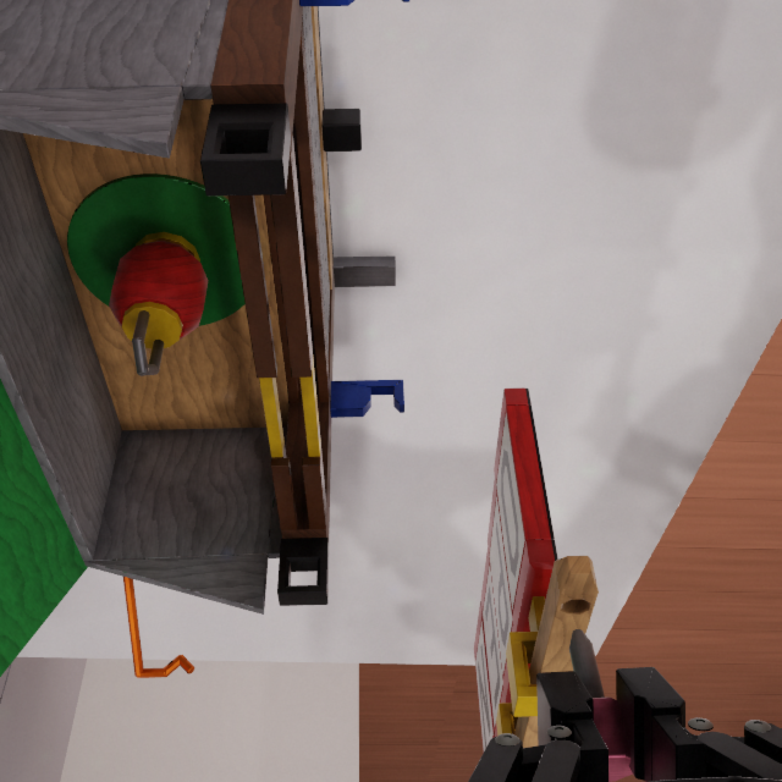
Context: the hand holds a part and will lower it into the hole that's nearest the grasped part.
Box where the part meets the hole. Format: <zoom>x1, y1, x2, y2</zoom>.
<zoom>480, 540, 680, 740</zoom>
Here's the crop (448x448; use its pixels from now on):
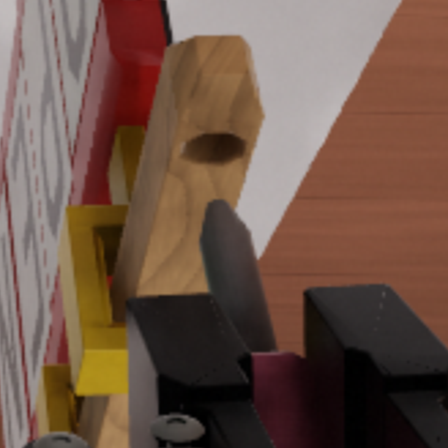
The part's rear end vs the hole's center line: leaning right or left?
Right
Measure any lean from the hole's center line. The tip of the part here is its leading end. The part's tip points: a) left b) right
a
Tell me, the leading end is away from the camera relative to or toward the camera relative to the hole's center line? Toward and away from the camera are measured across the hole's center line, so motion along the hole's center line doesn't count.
Toward
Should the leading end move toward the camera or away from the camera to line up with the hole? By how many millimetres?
Away, 1 mm
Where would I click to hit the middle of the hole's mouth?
(213, 148)
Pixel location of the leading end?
(216, 202)
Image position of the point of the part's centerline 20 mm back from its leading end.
(258, 389)
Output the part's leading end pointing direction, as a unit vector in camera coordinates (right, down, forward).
[-0.06, -0.71, 0.70]
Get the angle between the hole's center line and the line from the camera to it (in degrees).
61°
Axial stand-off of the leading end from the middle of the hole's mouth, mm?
7 mm
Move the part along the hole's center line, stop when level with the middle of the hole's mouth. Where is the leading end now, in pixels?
(206, 144)
